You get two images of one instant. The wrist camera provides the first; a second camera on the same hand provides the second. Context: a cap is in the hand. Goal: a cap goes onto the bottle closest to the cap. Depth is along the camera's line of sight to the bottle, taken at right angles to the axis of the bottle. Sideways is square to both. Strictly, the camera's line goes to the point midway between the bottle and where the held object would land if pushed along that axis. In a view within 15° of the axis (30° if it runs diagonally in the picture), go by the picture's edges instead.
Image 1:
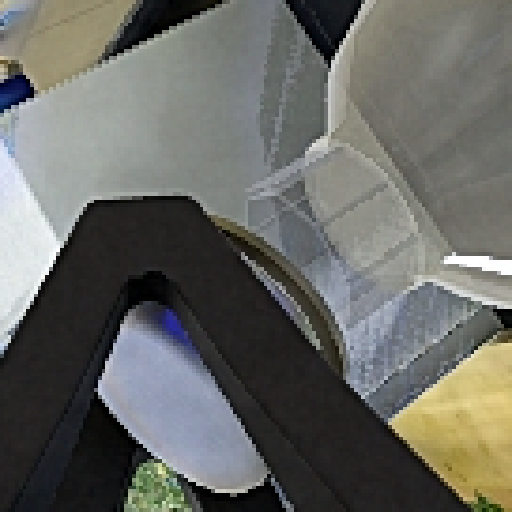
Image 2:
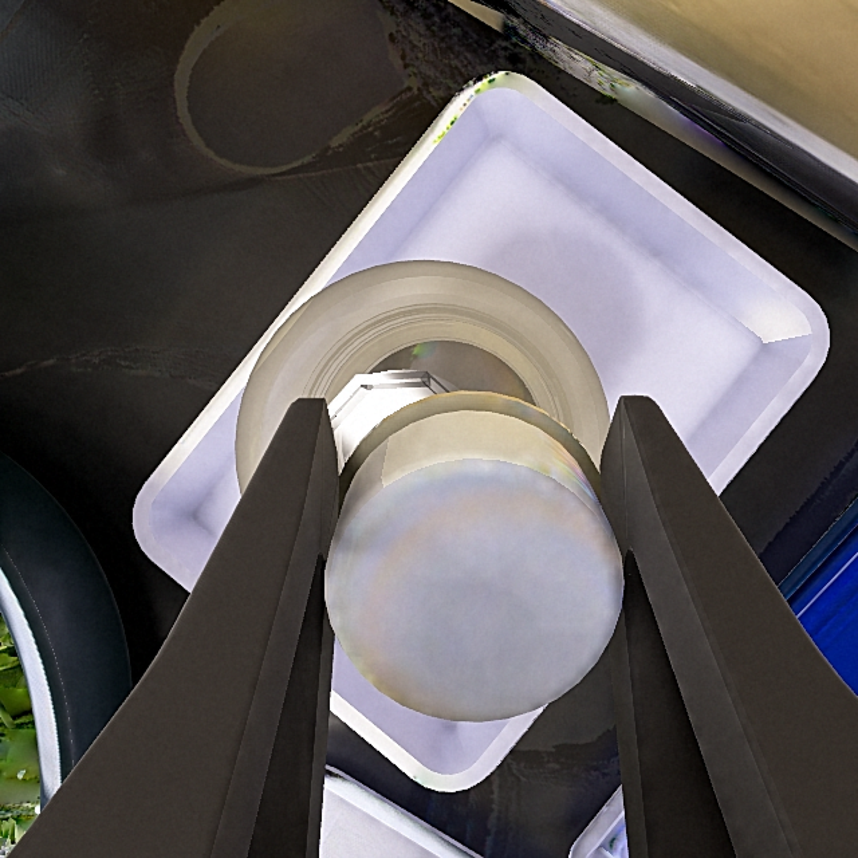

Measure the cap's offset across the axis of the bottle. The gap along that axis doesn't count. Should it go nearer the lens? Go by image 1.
No
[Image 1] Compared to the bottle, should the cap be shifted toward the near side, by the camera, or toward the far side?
Toward the far side, 12.2 mm.
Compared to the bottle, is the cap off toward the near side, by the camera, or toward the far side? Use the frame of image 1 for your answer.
Toward the near side, 12.2 mm.
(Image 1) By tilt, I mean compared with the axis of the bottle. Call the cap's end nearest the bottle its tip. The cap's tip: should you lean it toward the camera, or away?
toward
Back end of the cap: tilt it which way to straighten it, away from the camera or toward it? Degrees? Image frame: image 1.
Away from the camera, 9°
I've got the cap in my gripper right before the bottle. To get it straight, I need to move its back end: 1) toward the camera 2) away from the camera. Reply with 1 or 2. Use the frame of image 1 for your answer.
2
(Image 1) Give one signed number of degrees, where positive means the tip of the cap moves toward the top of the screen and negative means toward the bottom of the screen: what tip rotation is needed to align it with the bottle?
-14
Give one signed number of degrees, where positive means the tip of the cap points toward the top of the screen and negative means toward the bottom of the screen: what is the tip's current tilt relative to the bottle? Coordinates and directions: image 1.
14
